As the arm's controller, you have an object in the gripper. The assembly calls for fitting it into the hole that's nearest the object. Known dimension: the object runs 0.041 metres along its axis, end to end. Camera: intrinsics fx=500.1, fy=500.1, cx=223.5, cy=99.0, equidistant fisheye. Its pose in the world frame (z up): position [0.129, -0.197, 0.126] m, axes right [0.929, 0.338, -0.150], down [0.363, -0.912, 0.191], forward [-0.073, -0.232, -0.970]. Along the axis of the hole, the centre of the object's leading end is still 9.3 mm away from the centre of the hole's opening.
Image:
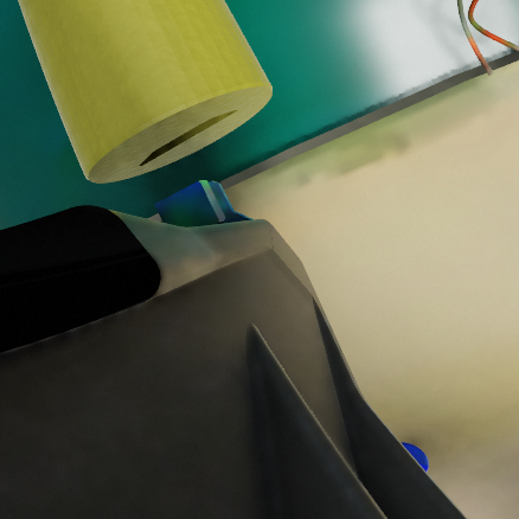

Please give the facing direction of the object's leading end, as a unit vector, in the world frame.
[-0.74, 0.59, -0.31]
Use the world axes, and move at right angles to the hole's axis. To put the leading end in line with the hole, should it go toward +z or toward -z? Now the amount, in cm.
-z, 0.74 cm
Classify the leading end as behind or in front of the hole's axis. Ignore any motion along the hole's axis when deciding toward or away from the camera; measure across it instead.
In front
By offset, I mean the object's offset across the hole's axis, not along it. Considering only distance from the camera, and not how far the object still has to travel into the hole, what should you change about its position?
Move it farther from the camera
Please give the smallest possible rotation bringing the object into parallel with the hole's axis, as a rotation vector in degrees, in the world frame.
[-1, -1, 0]
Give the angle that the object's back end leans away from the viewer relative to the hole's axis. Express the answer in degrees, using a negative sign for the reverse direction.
1
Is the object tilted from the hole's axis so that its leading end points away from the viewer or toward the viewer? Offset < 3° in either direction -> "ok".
ok
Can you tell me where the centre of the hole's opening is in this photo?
(182, 138)
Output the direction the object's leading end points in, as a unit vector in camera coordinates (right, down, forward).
[-0.44, -0.87, 0.22]
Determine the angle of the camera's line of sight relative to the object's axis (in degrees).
85°
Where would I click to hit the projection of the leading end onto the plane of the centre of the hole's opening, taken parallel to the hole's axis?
(157, 141)
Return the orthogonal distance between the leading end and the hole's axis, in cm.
0.79 cm
